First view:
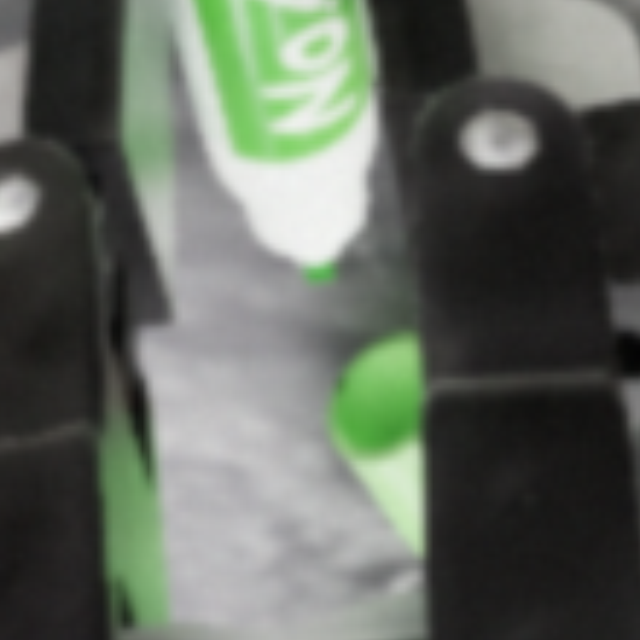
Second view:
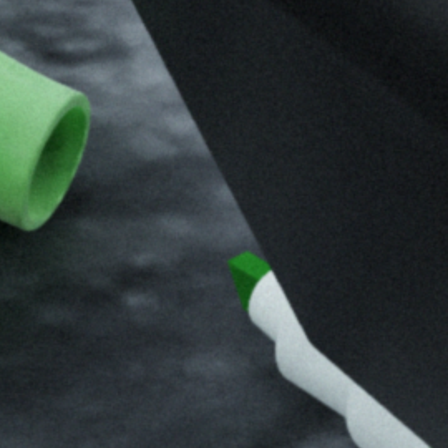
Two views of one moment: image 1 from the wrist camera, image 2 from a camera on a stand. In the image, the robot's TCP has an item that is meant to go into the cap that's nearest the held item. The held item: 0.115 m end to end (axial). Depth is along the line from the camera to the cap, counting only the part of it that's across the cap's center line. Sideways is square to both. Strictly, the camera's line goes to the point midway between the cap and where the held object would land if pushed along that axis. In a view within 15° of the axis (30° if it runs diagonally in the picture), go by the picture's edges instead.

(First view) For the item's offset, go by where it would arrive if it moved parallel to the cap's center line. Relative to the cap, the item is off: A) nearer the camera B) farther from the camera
A
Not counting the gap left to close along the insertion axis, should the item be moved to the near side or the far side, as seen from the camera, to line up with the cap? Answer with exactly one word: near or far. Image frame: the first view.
far
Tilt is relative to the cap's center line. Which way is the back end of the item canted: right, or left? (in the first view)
It's canted right.
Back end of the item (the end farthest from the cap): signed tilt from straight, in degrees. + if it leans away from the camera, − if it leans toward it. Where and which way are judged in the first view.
-24°
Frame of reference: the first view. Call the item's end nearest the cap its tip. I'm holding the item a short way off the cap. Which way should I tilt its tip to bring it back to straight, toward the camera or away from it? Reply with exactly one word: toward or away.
toward
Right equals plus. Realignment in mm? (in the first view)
-3.8 mm
